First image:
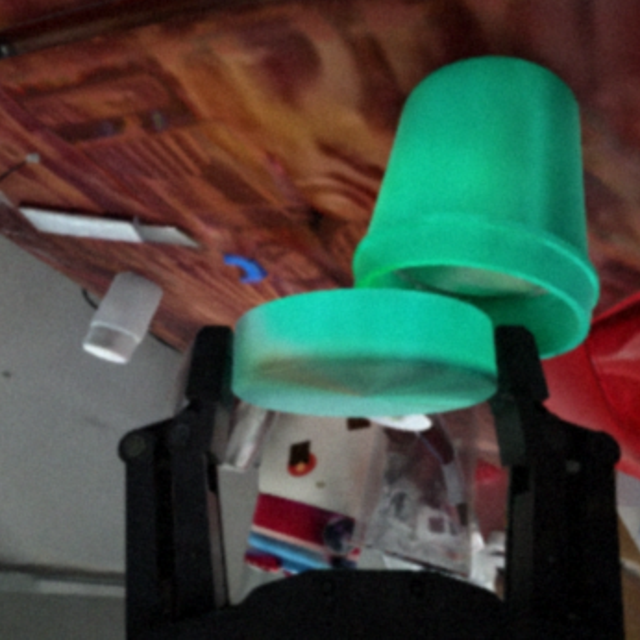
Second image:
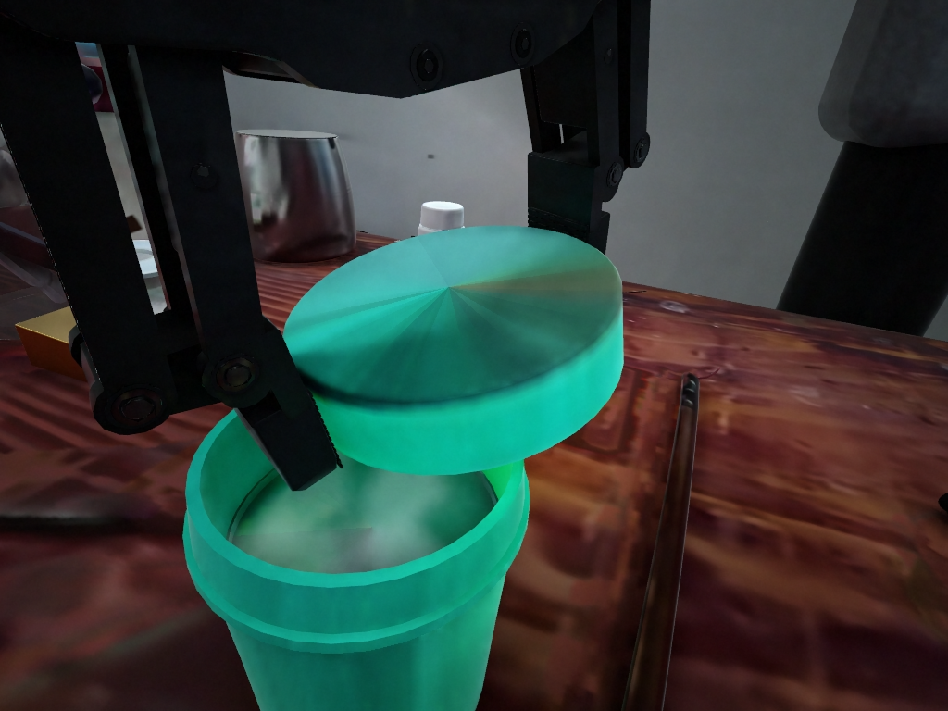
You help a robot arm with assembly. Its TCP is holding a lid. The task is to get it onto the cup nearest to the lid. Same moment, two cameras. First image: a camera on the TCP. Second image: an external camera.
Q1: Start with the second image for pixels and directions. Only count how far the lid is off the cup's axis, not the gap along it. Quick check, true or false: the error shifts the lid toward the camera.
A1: False

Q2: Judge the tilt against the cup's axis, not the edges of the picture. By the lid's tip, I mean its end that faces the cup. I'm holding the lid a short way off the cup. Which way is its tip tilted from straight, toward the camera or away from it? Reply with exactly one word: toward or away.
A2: away

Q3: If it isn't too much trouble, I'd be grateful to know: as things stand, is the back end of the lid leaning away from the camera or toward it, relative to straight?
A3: Toward

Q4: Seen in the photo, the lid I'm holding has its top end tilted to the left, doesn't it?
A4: Yes

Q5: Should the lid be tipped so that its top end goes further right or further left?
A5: right

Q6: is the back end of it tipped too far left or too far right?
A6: left

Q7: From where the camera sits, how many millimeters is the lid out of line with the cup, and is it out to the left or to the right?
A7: 19 mm, to the right
